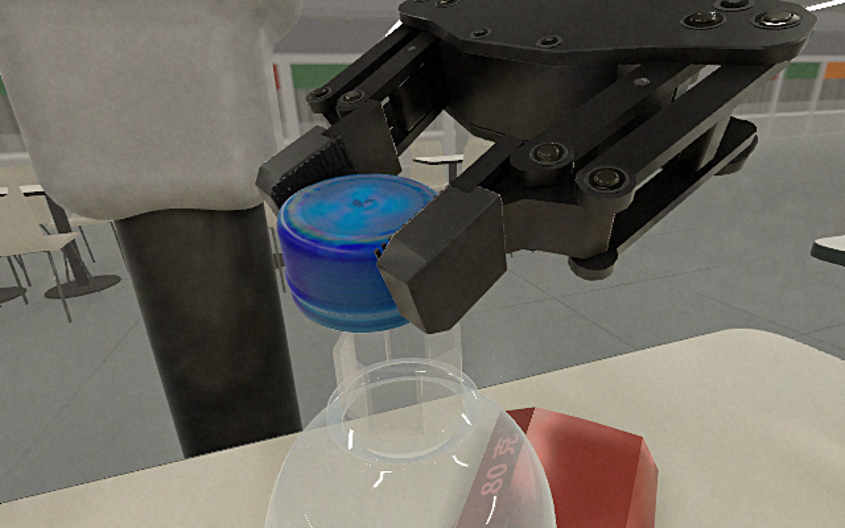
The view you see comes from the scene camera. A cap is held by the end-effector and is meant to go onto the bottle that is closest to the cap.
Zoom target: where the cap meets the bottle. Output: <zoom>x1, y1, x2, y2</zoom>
<zoom>210, 180, 540, 510</zoom>
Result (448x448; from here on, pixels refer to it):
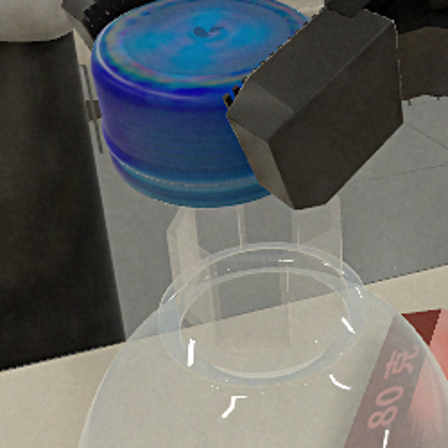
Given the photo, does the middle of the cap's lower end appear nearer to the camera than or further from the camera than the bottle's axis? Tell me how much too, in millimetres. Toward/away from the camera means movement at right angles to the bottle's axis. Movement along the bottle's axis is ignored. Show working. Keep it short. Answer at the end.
Leading end at (218, 135), bottle at (257, 213)
Gap along the axis ≈ 10.3 mm
Pushed straight on, it lands at (223, 196)
Its miss has a component of 19.9 px further from the camera
Scale that way ≈ 3.09 px/mm
Offset = 19.9 / 3.09 = 6.4 mm
Answer: further, 6.4 mm
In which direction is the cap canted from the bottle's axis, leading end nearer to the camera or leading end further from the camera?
further
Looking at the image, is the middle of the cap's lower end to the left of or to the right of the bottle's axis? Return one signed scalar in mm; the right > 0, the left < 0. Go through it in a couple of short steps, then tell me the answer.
Leading end at (218, 135), bottle at (257, 213)
Gap along the axis ≈ 10.3 mm
Pushed straight on, it lands at (223, 196)
Its miss has a component of 31.7 px to the left
Scale that way ≈ 6.6 px/mm
Offset = 31.7 / 6.6 = 4.8 mm
Answer: -4.8
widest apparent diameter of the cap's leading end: 211 px
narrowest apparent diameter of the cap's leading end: 129 px
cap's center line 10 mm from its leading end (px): (212, 79)
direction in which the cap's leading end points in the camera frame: [0.00, 0.81, 0.58]
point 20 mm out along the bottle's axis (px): (247, 81)
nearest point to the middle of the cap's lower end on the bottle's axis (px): (252, 148)
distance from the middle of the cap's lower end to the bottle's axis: 8.0 mm
